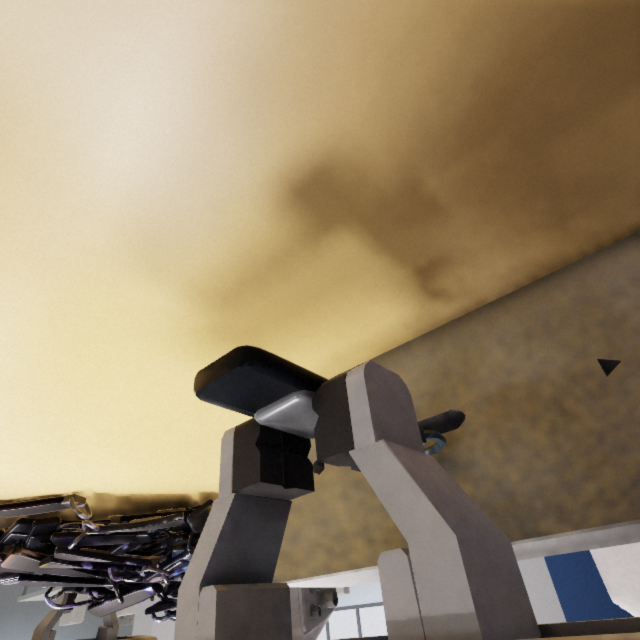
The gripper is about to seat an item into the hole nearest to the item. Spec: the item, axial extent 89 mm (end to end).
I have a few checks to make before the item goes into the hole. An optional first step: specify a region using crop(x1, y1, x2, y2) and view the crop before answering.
crop(350, 350, 510, 510)
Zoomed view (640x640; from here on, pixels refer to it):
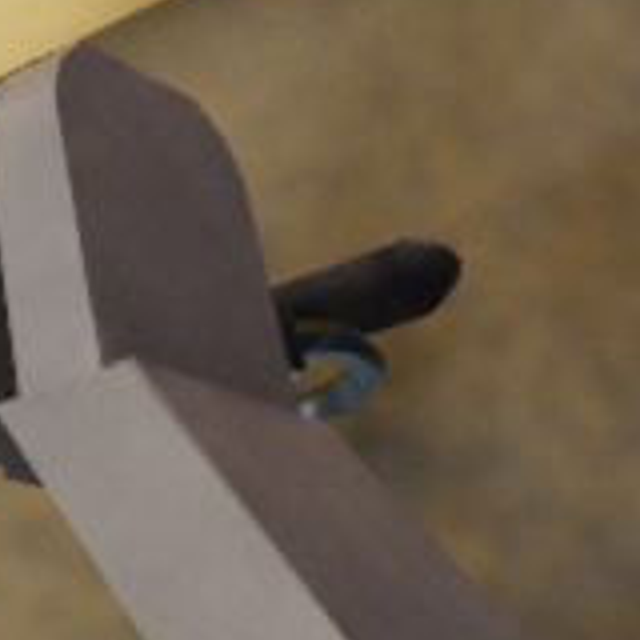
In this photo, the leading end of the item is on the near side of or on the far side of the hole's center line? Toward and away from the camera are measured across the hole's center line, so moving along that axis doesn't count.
near side
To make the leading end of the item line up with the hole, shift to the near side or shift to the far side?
far side
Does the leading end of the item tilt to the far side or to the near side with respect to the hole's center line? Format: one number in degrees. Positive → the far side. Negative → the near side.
1
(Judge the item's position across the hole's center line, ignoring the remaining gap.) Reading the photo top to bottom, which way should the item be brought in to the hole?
Toward the top
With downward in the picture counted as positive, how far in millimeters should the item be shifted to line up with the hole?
-9.4 mm
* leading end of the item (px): (320, 409)
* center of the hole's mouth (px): (346, 301)
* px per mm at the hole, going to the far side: 10.5
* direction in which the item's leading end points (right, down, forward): [0.65, 0.39, 0.65]
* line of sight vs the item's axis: 29°
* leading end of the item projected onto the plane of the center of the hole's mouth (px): (333, 415)
